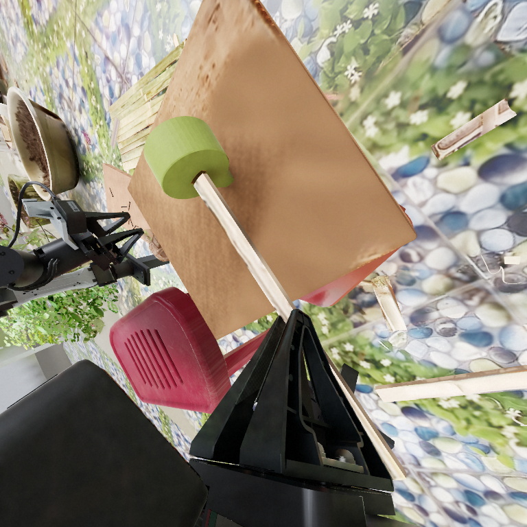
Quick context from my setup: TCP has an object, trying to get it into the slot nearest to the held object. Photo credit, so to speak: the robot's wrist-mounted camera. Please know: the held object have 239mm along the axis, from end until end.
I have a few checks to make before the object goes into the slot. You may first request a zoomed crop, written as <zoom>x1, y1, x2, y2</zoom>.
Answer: <zoom>150, 160, 250, 260</zoom>
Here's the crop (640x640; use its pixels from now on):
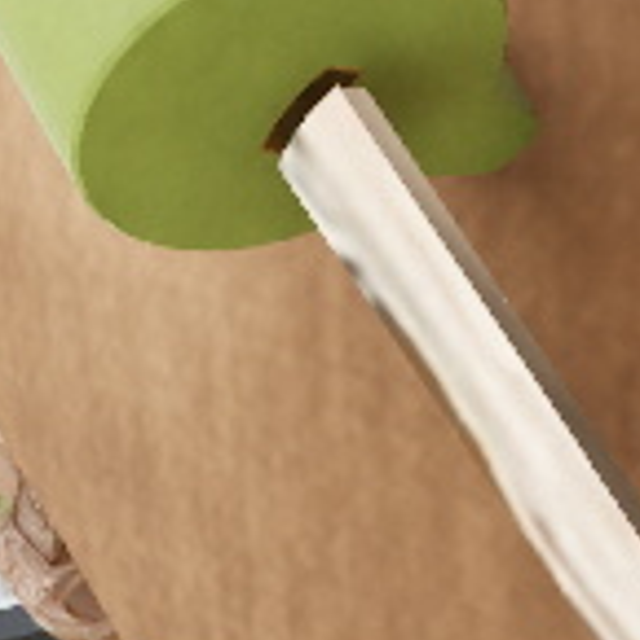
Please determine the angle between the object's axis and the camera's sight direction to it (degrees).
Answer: 60°
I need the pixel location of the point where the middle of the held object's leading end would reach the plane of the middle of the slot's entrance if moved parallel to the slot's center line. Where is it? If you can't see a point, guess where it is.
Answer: (307, 111)
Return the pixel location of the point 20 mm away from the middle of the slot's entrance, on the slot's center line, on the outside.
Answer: (395, 264)
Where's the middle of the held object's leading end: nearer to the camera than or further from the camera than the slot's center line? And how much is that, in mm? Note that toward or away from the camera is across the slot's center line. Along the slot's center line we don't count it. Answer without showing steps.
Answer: 0.0 mm
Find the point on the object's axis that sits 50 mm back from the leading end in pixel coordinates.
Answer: (566, 500)
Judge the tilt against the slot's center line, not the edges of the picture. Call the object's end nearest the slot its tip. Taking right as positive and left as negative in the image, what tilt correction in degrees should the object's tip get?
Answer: 3°
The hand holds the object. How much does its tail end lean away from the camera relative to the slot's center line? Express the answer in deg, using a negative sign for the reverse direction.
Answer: 0
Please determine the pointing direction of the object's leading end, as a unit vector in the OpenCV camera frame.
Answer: [-0.55, -0.83, 0.04]
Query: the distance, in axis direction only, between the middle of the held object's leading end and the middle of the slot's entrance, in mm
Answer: 2.2 mm
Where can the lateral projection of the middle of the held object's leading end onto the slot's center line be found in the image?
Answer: (316, 128)
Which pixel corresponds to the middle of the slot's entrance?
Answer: (306, 112)
